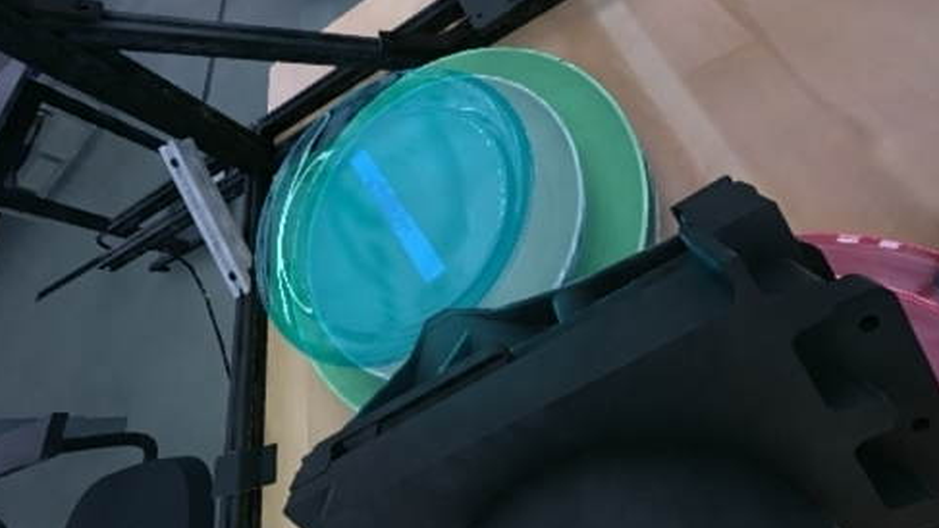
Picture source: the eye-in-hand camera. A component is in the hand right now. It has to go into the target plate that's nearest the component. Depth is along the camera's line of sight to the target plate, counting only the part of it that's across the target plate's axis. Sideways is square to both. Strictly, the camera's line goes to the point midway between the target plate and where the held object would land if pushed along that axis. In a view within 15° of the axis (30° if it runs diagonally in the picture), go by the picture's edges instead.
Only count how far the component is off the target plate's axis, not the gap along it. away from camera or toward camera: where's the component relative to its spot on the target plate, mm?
toward camera, 17 mm
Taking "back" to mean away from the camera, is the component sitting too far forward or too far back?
too far forward
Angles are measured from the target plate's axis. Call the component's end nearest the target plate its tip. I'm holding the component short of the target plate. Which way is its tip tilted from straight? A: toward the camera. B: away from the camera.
B
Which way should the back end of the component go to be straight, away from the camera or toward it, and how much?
Away from the camera, 3 degrees.
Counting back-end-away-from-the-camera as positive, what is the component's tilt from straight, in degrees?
-3 degrees
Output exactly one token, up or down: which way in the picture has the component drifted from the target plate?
down
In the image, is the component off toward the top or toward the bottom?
Bottom
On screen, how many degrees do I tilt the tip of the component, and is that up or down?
3°, up
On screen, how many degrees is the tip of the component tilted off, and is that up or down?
3°, down
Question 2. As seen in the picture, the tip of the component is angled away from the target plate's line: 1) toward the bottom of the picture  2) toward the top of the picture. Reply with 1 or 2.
1
